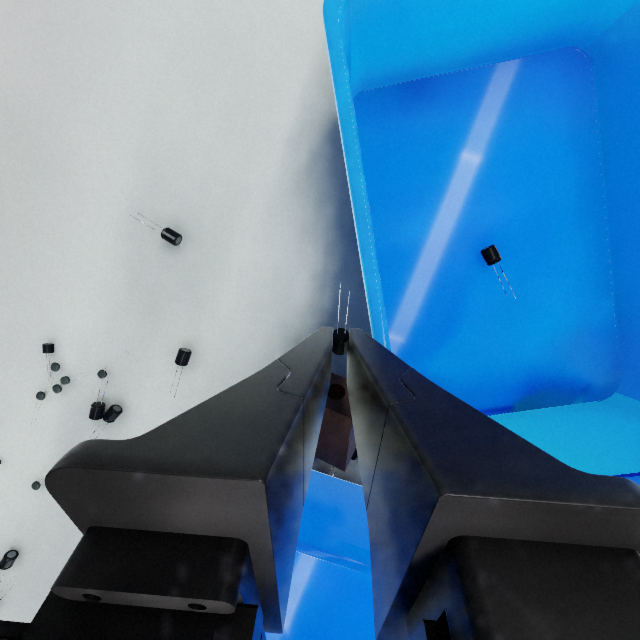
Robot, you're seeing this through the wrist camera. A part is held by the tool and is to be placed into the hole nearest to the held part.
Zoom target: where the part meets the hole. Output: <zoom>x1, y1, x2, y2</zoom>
<zoom>250, 250, 410, 410</zoom>
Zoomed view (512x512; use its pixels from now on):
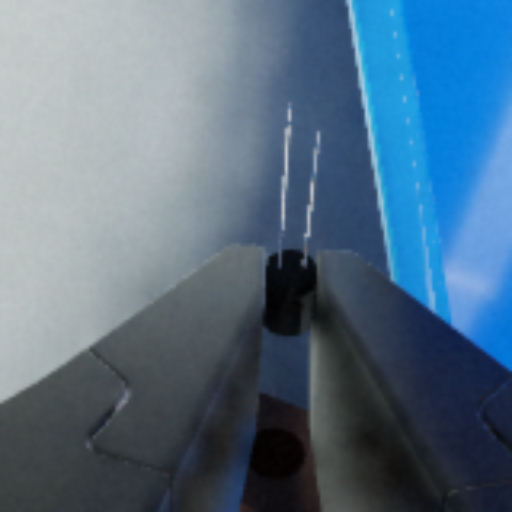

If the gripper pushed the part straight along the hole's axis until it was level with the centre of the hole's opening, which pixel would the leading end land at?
(278, 443)

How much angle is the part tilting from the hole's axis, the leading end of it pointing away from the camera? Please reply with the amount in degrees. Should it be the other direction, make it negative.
6

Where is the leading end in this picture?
(287, 316)

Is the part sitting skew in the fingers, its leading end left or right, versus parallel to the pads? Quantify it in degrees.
0°

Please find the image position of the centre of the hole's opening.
(274, 453)

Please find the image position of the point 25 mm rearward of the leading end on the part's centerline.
(303, 144)

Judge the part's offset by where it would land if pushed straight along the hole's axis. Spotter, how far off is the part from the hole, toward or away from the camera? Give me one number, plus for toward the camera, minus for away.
-2 mm
